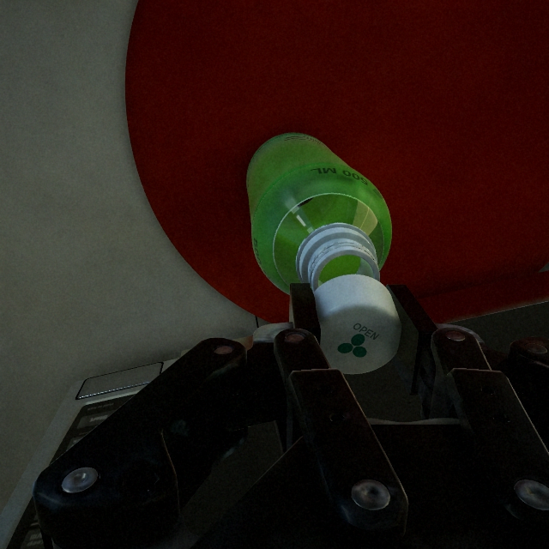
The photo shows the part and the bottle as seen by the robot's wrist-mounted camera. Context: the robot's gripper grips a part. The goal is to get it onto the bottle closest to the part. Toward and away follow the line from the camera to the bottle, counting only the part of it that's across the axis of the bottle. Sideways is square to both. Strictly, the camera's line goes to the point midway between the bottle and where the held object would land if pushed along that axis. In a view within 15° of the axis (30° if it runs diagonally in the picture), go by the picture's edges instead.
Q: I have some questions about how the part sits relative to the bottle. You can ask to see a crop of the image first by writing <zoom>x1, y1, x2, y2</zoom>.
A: <zoom>270, 210, 440, 380</zoom>
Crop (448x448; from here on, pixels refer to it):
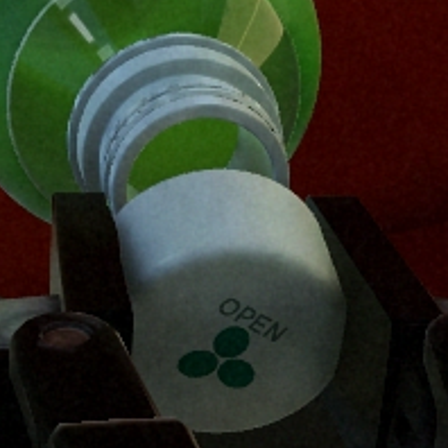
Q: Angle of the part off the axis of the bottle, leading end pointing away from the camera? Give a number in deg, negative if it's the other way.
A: -7.9
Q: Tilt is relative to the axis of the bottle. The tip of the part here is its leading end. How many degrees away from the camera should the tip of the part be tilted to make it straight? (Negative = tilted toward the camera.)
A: 7.9°
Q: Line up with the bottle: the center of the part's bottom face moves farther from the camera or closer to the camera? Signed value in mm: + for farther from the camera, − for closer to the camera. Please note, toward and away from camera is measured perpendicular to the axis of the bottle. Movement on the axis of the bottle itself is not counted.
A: -4.6
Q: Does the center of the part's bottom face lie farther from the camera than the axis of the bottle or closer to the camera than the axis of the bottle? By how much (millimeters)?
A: Farther, 4.6 mm
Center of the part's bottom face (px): (208, 261)
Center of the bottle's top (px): (201, 189)
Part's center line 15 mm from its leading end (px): (225, 334)
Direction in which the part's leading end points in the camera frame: [-0.01, -0.53, 0.85]
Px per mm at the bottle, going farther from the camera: 6.6
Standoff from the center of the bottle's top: 10.9 mm
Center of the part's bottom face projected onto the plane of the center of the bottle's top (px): (191, 227)
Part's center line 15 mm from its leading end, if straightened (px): (234, 315)
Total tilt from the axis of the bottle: 11.1°
